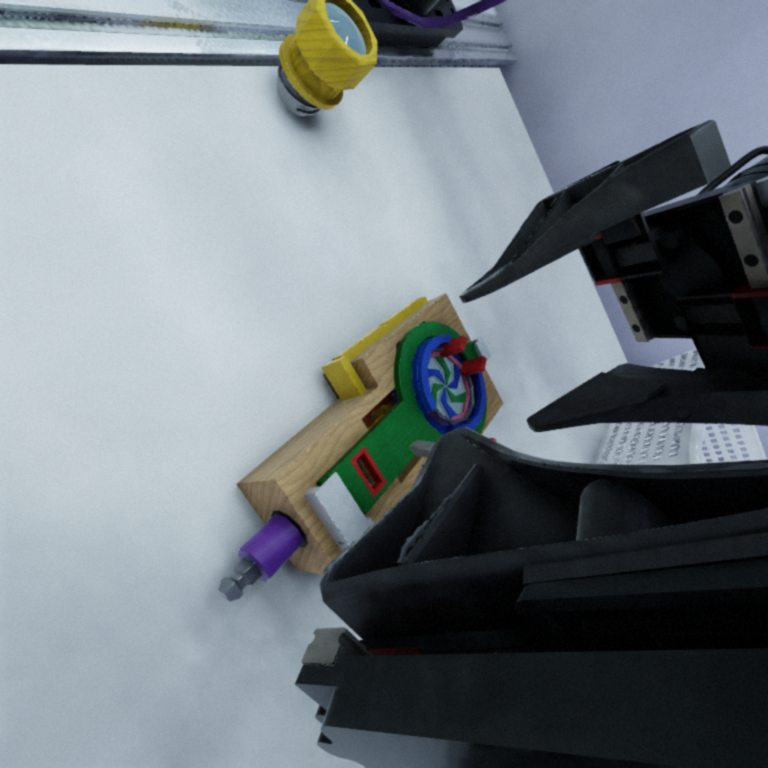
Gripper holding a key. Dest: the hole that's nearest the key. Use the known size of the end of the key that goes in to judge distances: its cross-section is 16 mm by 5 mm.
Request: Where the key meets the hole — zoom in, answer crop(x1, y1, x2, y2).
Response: crop(340, 410, 460, 530)
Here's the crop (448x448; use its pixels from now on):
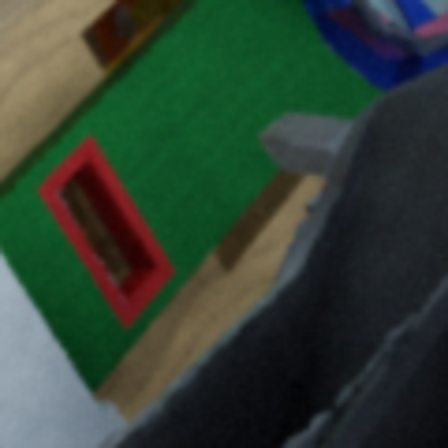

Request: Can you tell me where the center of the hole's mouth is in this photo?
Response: [108, 231]

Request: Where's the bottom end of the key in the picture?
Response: [292, 174]

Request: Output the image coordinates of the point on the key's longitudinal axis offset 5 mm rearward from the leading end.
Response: [315, 177]

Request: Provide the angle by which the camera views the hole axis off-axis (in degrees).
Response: 41°

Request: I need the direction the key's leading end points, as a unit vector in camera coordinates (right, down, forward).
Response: [-0.49, 0.05, 0.87]

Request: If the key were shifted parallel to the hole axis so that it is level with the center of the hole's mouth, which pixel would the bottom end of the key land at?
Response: [119, 197]

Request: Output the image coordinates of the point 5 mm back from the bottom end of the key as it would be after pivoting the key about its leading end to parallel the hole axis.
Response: [323, 169]

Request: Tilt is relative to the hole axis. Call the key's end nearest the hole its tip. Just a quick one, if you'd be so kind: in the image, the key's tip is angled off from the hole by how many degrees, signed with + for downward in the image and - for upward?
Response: -10°

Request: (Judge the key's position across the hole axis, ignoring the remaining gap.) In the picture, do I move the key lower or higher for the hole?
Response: Move it lower in the picture.

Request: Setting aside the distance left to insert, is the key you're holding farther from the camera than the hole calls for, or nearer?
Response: Farther

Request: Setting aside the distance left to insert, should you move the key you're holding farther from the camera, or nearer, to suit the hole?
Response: Nearer

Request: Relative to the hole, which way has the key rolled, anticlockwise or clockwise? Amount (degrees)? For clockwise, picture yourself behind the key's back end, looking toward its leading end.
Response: anticlockwise, 3°

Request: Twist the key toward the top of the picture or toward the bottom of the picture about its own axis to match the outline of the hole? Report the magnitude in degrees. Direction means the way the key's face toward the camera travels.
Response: up, 3°

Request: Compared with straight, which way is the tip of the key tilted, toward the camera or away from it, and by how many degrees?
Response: Away from the camera, 14°

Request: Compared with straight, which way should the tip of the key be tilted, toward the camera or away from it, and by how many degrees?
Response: Toward the camera, 14°
